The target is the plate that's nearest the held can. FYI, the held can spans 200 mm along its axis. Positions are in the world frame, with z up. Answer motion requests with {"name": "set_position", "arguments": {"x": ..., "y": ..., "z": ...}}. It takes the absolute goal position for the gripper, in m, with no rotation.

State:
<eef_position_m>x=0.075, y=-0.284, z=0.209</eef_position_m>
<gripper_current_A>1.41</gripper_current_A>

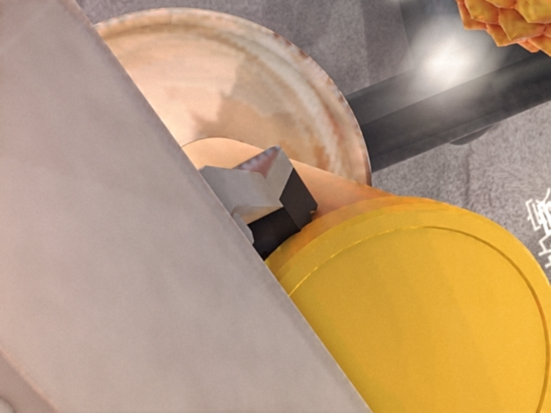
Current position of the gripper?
x=0.075, y=-0.284, z=0.209
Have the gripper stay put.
{"name": "set_position", "arguments": {"x": 0.075, "y": -0.284, "z": 0.209}}
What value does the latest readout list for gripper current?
1.41 A
